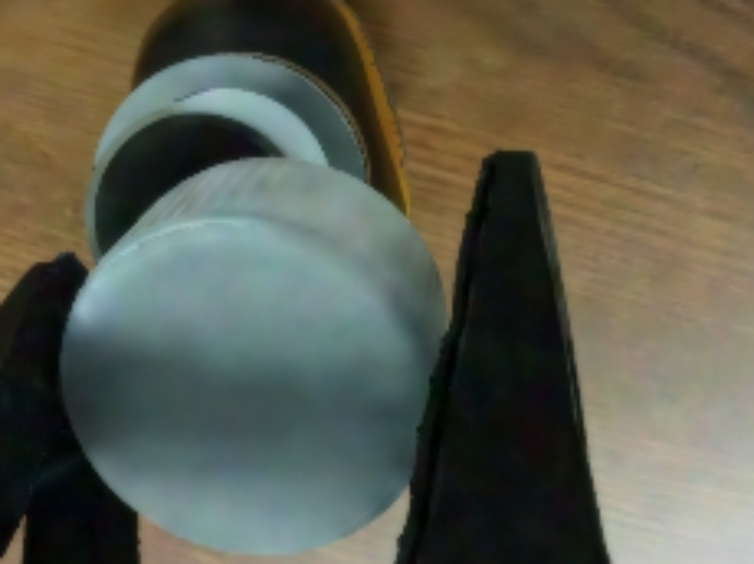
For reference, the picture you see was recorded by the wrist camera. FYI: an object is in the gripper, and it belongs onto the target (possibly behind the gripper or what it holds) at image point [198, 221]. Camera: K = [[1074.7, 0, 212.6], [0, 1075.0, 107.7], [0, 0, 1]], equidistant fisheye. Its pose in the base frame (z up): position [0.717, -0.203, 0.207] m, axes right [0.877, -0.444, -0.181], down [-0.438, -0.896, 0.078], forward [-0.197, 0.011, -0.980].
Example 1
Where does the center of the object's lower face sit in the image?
[278, 320]

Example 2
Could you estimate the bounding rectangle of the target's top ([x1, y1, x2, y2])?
[83, 102, 317, 335]

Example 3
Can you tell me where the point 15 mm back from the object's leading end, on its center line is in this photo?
[242, 394]

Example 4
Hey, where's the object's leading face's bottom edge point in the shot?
[279, 466]

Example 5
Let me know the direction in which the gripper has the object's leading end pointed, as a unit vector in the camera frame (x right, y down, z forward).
[0.24, -0.19, 0.95]

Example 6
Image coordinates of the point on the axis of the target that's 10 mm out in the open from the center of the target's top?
[175, 243]

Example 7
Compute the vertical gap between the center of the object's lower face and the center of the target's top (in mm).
4 mm

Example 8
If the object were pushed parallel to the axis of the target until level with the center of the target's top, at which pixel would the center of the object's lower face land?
[284, 307]

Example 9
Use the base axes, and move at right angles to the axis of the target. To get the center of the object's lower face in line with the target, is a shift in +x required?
No

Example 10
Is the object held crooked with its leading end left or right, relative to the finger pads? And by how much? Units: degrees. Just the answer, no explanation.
0°

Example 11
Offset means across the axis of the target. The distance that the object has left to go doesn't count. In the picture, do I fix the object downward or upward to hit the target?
Fix it upward in the picture.

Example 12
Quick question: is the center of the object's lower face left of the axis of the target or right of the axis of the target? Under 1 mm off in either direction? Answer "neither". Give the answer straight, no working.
Right

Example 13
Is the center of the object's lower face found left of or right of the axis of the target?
Right

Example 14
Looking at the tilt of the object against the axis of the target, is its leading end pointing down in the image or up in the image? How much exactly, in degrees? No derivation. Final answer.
Up, 7°

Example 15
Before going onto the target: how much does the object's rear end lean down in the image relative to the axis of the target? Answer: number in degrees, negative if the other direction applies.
+7

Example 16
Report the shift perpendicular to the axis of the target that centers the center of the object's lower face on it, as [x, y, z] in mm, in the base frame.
[-3.6, 10.6, 0.0]

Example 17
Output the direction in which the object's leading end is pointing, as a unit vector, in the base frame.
[0.11, 0.08, -0.99]

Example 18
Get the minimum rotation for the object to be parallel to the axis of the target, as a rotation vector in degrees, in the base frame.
[-5, 6, 0]
